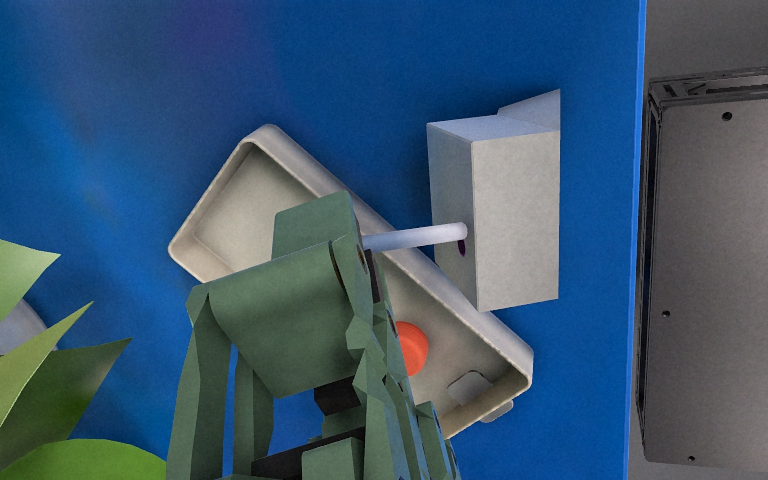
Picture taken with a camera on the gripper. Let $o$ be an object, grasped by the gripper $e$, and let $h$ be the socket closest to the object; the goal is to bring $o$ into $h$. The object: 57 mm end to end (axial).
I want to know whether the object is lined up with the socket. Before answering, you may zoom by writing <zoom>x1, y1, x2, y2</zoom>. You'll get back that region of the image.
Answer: <zoom>390, 170, 520, 300</zoom>
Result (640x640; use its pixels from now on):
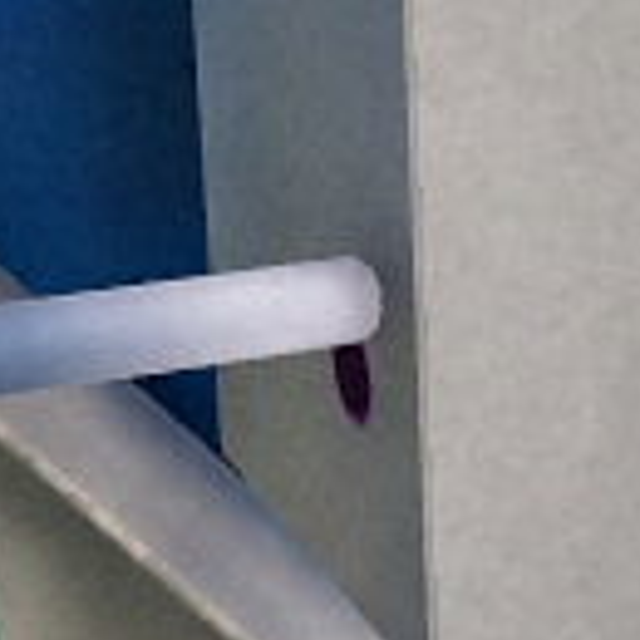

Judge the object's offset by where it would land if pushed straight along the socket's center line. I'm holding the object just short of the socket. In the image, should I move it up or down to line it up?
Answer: down

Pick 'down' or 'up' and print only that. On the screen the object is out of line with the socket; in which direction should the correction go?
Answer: down

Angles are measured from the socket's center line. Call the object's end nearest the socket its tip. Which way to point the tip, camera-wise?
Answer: Toward the camera.

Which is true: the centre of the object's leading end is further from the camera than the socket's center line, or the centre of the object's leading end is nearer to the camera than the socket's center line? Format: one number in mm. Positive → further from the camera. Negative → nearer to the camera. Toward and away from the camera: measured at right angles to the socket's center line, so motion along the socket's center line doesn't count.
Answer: -9.5

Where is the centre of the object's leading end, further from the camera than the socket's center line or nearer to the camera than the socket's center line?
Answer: Nearer

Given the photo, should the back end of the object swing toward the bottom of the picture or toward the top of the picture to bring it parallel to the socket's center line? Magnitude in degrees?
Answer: Down, 1°

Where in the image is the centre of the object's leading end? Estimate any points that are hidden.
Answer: (366, 298)

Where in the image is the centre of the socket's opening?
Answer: (351, 369)

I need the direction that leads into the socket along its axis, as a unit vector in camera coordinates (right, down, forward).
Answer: [0.97, -0.15, 0.17]

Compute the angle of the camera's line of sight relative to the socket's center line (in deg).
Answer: 73°

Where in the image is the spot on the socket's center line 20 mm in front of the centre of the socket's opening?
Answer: (85, 411)

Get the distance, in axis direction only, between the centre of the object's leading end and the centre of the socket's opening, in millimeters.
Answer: 1.0 mm

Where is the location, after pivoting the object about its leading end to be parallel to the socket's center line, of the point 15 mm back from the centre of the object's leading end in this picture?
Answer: (158, 330)

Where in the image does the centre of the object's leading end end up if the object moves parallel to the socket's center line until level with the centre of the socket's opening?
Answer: (380, 296)
